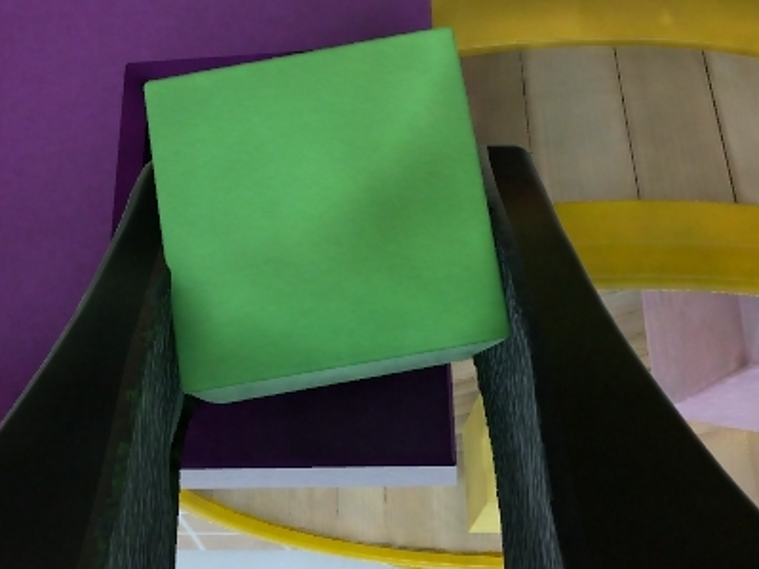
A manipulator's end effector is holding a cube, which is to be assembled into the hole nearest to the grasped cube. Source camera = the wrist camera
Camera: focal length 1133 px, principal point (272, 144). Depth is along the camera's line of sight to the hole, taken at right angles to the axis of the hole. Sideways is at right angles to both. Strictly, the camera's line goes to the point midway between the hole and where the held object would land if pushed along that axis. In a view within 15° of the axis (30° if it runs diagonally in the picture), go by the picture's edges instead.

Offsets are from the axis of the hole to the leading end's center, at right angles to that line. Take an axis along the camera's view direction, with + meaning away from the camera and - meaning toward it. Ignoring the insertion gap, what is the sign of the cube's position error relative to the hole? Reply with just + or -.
-
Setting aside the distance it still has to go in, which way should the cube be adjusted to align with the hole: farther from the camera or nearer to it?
Farther
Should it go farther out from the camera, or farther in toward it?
Farther out from the camera, 20 mm.
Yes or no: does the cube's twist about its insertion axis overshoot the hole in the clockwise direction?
No
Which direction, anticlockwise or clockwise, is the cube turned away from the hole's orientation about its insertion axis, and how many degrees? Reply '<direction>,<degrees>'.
anticlockwise,9
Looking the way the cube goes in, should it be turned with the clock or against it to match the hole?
With it
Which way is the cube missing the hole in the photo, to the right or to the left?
It's missing it to the right.
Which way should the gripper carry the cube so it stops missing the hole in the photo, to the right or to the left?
It should carry it to the left.
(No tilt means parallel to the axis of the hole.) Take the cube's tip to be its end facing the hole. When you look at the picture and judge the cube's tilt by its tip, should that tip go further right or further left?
The tip should go further right.
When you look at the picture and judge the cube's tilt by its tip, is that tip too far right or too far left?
The tip is too far left.
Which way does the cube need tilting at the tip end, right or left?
Right
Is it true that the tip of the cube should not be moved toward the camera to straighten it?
No
